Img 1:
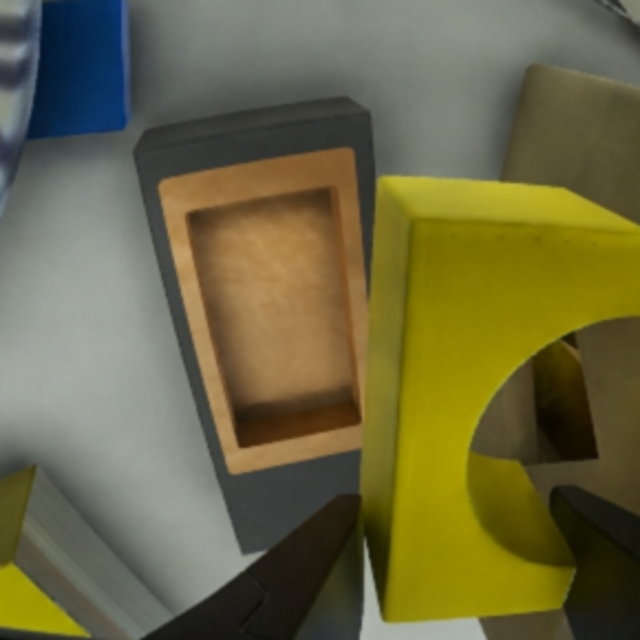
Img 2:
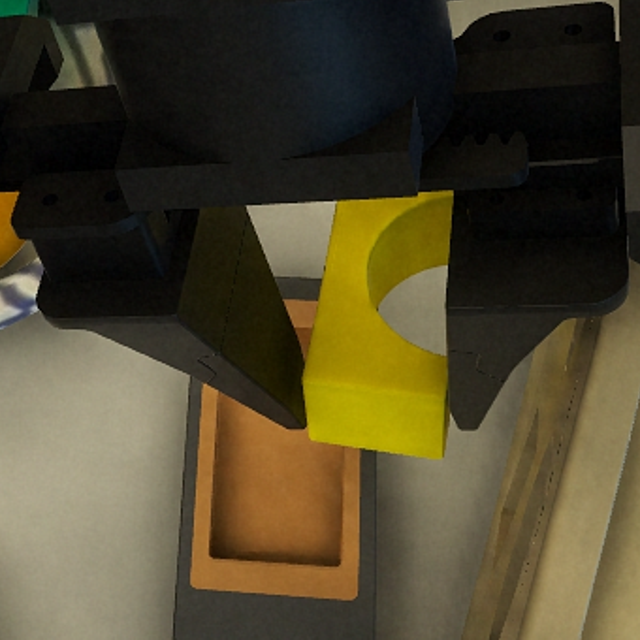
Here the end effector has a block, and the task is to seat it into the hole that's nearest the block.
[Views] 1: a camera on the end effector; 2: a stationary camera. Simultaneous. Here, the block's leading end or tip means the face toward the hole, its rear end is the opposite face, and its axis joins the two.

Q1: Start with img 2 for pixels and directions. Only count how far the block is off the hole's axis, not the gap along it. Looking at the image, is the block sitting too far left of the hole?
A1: No
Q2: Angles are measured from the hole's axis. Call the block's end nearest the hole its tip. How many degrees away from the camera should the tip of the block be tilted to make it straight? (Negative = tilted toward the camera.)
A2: 5°
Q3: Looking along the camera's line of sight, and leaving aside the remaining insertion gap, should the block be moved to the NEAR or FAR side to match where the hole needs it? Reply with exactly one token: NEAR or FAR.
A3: NEAR
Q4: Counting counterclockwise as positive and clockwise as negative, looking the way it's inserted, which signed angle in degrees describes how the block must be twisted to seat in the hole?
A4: 8°
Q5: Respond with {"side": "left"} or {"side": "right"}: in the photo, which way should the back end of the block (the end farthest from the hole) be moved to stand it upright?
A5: {"side": "right"}
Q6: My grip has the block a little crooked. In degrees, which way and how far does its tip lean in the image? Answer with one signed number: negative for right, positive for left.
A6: -7°
